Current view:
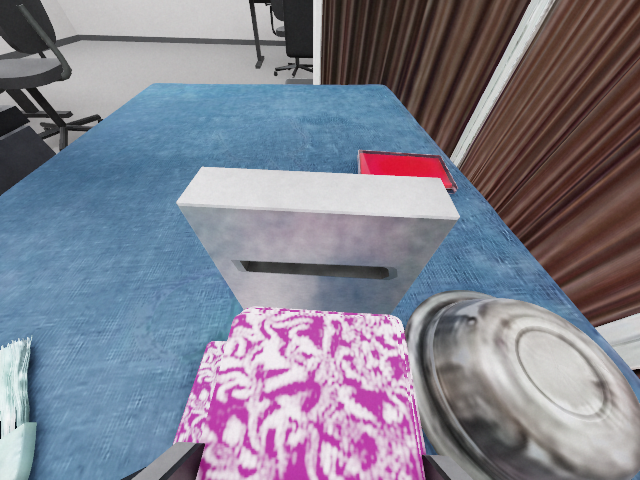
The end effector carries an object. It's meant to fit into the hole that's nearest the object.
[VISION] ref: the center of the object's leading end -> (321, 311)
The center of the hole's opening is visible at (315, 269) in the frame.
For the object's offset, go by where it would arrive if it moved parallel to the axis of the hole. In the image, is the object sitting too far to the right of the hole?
Yes

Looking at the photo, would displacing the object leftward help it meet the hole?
Yes

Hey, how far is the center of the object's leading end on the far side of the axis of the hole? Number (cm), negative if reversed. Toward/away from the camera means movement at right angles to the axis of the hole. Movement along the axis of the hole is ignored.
-0.01

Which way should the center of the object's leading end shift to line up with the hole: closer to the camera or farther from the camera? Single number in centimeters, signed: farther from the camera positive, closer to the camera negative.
0.01

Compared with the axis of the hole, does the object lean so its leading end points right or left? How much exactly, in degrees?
0°

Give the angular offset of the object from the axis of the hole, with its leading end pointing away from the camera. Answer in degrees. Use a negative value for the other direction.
-2

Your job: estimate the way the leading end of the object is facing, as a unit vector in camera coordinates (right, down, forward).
[0.05, -0.79, 0.61]

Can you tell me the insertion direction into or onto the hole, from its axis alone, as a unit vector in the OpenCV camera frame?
[0.05, -0.77, 0.64]

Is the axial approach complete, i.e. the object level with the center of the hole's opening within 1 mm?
no

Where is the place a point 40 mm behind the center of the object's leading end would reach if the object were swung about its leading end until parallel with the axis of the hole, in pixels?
(313, 462)

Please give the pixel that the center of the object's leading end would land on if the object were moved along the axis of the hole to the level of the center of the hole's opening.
(323, 269)
